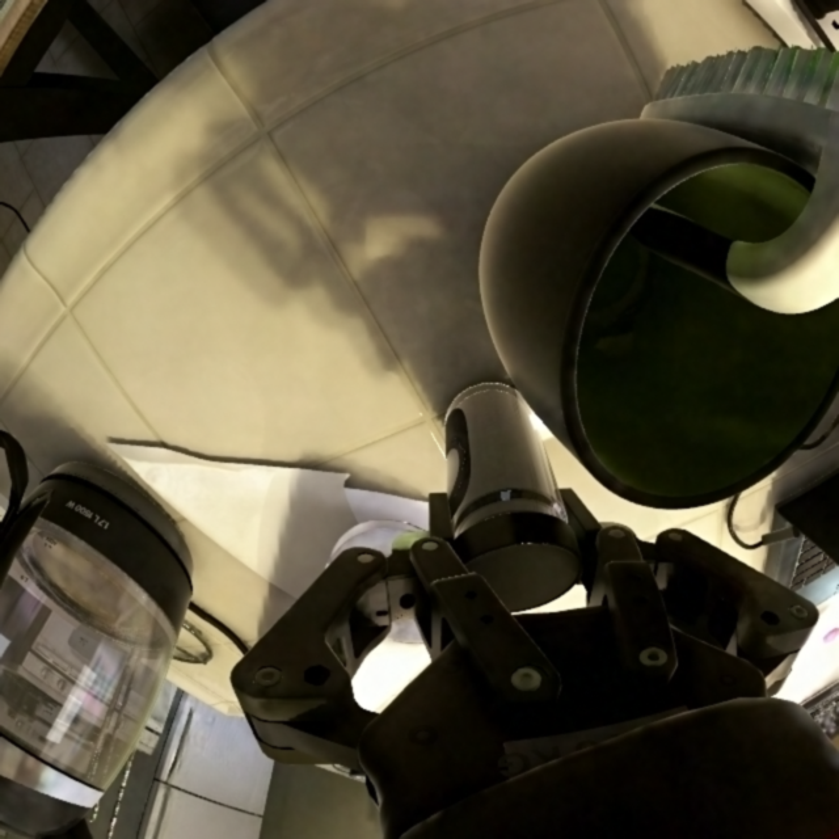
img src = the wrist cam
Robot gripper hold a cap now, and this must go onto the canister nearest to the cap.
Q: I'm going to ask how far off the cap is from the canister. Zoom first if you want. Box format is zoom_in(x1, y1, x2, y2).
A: zoom_in(390, 400, 600, 610)
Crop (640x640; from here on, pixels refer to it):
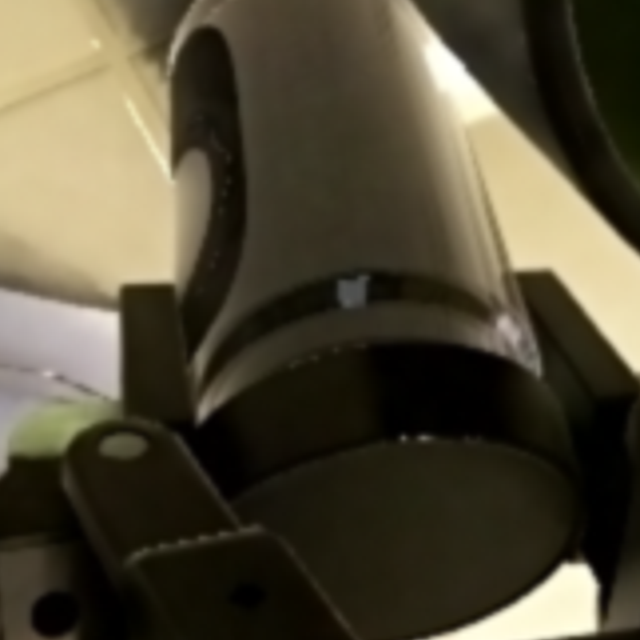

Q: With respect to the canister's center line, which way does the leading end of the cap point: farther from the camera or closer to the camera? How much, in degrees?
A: 5 degrees closer

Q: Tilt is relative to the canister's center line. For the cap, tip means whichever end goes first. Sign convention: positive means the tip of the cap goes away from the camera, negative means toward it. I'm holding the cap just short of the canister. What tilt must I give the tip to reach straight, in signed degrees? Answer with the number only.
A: 5

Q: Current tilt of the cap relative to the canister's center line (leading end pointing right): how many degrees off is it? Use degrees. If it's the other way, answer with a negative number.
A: -1

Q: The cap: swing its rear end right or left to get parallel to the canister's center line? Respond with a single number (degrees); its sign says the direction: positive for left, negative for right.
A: 1

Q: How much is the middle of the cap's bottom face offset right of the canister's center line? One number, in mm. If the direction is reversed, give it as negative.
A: -0.2
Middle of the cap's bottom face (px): [371, 469]
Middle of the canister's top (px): [365, 424]
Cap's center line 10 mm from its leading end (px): [383, 544]
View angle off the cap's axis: 56 degrees
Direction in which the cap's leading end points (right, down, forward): [0.00, -0.60, 0.80]
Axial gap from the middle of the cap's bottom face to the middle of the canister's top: 6.9 mm
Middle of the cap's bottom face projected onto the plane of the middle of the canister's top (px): [363, 425]
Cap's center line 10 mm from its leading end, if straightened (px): [381, 540]
